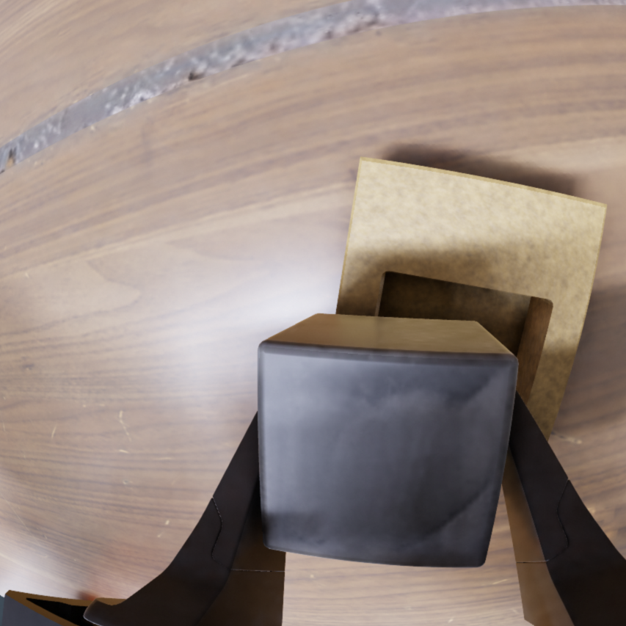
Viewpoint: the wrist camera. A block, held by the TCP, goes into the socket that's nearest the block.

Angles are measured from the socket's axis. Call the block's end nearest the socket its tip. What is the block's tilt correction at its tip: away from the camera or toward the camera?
The tip needs 6° toward the camera.

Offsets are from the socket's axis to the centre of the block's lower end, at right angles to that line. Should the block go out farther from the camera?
No

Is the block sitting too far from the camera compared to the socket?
Yes

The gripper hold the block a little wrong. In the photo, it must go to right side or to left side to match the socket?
Right side

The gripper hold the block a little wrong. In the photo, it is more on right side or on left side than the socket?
Left side

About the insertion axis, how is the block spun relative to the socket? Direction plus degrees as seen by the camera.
CCW 8°

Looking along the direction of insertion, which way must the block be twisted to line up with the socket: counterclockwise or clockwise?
clockwise
